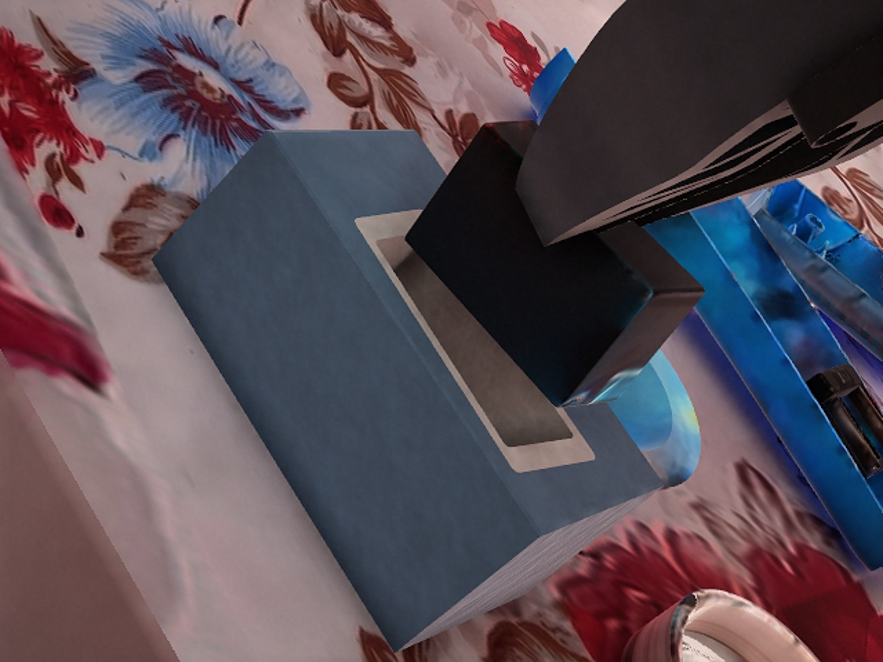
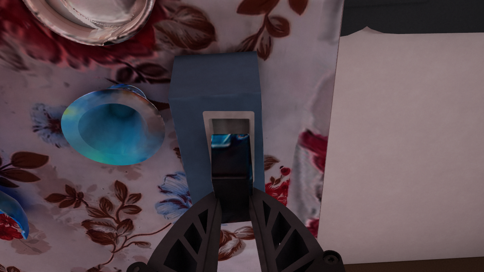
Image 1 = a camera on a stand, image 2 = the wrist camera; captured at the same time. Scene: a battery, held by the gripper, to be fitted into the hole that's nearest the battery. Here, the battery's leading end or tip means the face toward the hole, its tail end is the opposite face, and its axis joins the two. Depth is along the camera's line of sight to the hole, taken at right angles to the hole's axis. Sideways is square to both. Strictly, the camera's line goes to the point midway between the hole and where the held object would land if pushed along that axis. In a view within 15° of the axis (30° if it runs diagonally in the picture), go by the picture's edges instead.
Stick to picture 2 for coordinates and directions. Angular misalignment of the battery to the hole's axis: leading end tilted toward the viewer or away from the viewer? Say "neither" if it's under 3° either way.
Toward

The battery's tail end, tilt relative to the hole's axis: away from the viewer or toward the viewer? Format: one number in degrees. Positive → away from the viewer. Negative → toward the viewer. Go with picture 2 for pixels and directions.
9

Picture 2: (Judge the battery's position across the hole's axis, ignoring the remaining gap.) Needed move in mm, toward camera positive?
-2 mm

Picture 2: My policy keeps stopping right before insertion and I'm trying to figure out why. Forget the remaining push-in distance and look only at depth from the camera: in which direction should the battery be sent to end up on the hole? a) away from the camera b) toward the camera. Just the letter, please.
a

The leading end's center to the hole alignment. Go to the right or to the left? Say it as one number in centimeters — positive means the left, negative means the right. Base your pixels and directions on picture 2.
0.0

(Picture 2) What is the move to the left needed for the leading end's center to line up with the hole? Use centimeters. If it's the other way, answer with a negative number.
0.0

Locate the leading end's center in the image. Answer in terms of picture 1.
(504, 319)

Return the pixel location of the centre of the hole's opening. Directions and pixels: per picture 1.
(470, 338)

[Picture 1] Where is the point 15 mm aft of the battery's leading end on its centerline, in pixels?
(554, 254)

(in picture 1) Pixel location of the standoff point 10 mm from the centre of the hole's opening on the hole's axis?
(509, 303)

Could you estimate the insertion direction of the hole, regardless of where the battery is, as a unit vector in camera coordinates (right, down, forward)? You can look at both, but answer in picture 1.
[-0.63, 0.59, 0.50]

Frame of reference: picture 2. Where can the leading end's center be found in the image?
(233, 158)

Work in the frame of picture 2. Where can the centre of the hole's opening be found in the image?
(232, 150)

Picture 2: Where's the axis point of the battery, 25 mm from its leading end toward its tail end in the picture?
(235, 200)

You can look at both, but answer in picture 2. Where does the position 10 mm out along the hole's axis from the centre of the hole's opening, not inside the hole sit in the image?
(232, 163)

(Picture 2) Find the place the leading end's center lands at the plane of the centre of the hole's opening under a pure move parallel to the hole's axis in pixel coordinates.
(233, 147)

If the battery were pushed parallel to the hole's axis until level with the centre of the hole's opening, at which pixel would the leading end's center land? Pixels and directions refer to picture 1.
(475, 346)

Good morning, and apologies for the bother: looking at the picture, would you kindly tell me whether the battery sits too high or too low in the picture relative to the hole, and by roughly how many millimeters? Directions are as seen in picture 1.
Too low, by 2 mm
